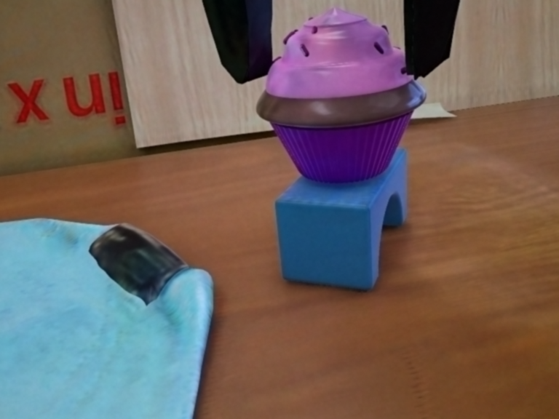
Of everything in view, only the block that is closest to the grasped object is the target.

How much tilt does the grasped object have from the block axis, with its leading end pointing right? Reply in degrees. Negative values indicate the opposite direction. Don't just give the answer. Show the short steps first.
Leading end at [343, 169]
50 mm back along its center line: [334, 14]
If it were straight, that would be at [336, 14]
The difference has a component of 1.7 px left
At about 3.32 px/mm, that's 1.7 / 3.32 = 0.5 mm
Its rear end leans asin(0.5 / 50) = 1° that way, so its leading end points right
Final answer: +1

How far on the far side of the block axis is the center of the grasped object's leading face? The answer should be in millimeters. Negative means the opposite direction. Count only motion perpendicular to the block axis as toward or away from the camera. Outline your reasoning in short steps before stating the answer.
Leading end at [343, 169], block at [346, 170]
Gap along the axis ≈ 1.9 mm
Pushed straight on, it lands at [343, 174]
Its miss has a component of 3.6 px closer to the camera
Scale that way ≈ 0.97 px/mm
Offset = 3.6 / 0.97 = 3.7 mm
Final answer: -3.7

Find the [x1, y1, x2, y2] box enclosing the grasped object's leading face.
[298, 155, 389, 186]

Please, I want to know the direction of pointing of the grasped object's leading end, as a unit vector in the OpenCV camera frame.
[0.10, 0.91, 0.39]

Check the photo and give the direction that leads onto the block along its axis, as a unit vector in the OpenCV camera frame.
[0.09, 0.92, 0.38]

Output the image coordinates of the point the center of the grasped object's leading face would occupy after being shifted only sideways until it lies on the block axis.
[346, 165]

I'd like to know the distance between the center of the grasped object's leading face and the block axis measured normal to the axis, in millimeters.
3.9 mm
